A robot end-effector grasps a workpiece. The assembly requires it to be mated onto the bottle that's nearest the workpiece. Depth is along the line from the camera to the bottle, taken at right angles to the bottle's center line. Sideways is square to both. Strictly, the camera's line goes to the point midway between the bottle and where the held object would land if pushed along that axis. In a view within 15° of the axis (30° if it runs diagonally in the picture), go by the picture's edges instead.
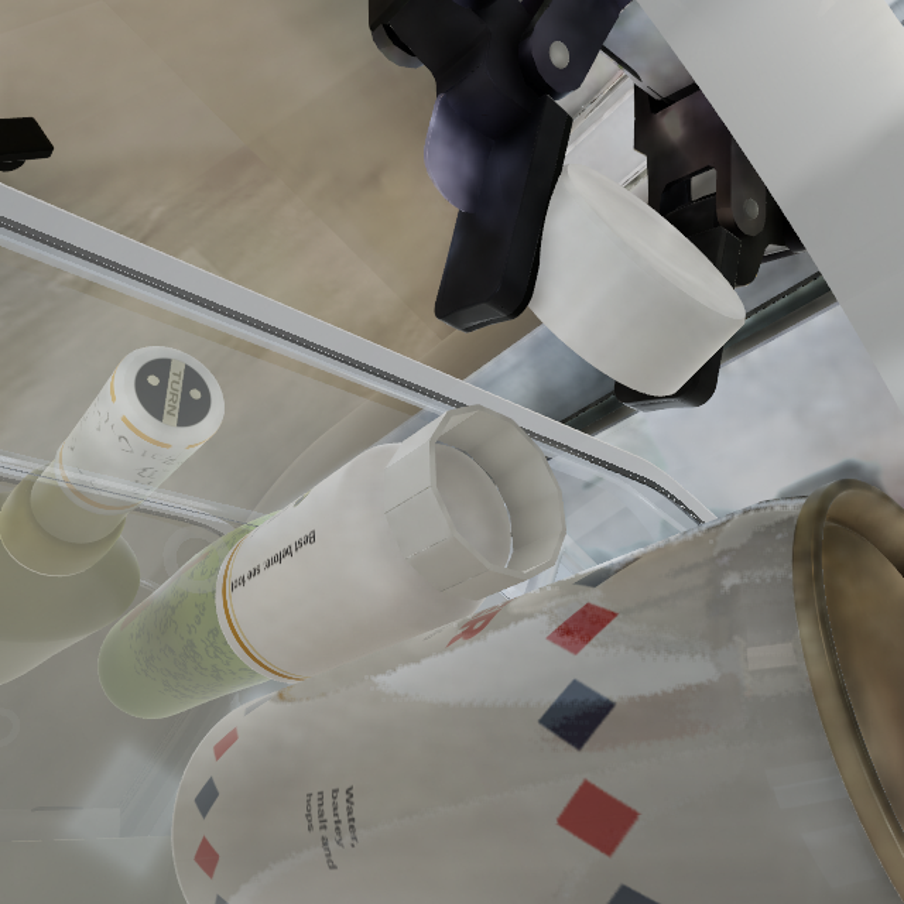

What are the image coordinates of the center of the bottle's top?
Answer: (502, 488)
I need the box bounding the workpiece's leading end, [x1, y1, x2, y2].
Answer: [498, 238, 677, 397]
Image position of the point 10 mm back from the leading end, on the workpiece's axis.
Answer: (625, 274)
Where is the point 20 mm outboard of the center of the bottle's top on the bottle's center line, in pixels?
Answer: (575, 449)
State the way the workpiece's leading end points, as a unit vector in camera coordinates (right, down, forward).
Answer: [-0.55, 0.64, 0.53]
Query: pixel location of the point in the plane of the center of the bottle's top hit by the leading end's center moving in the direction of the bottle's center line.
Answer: (493, 380)
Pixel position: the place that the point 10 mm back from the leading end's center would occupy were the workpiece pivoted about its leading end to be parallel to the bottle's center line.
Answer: (631, 286)
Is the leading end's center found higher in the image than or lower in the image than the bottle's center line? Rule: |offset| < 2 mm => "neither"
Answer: higher
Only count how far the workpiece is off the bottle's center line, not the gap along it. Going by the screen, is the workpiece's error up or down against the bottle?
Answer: The error is up on the screen.
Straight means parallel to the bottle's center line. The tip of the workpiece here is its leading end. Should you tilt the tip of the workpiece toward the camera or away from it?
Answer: away
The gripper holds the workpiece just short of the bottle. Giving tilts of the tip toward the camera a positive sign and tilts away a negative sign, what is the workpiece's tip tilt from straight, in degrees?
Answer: +8.2°
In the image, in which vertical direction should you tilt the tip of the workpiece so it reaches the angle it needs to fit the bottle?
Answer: Up
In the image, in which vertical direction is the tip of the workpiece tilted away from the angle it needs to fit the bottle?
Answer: Down
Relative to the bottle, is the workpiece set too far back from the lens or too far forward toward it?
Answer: Too far back from the lens, 17 mm.
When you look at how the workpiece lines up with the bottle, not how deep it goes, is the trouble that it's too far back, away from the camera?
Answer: Yes
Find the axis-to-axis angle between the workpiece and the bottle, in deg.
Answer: 17.0
